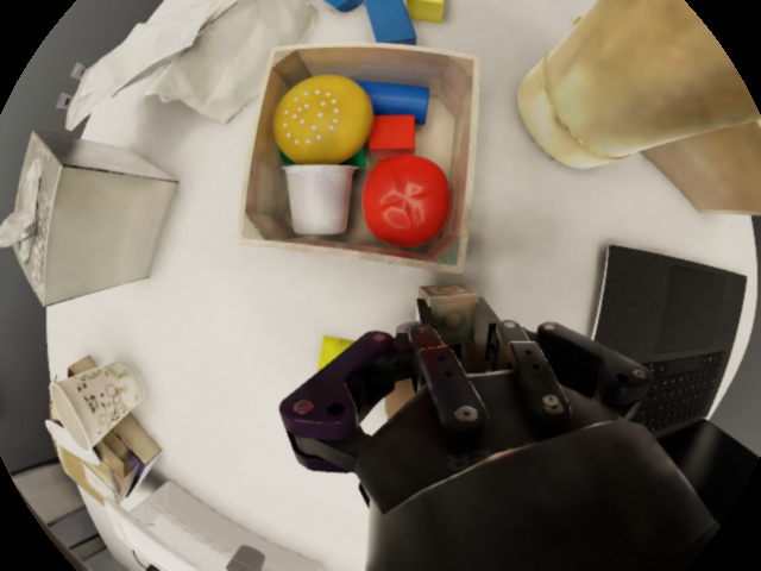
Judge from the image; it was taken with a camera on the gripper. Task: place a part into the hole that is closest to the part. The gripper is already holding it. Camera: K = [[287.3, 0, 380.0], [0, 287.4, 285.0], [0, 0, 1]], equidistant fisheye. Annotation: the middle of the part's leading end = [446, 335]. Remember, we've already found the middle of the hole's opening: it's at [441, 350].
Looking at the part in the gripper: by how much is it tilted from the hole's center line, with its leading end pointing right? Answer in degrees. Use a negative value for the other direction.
0
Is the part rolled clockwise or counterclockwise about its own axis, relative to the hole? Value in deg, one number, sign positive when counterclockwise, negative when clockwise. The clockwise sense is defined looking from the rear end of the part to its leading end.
9
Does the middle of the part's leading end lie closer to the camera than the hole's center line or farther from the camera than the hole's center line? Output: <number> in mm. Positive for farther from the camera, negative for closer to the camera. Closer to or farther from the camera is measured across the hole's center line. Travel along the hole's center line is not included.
8.0
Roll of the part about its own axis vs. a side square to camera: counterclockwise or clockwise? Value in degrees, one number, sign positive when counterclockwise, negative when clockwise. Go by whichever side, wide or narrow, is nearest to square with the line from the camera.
17
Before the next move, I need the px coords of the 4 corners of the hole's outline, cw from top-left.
[415, 341], [461, 340], [470, 360], [416, 362]
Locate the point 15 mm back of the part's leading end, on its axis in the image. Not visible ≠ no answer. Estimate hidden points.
[446, 312]
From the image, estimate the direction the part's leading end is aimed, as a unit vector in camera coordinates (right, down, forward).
[0.04, 0.98, 0.19]
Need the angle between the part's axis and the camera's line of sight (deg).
69
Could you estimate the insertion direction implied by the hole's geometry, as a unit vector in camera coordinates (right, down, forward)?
[0.04, 0.98, 0.18]
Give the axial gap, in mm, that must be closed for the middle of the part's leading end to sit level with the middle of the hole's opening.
6.4 mm
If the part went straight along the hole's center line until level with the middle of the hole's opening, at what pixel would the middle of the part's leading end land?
[445, 345]
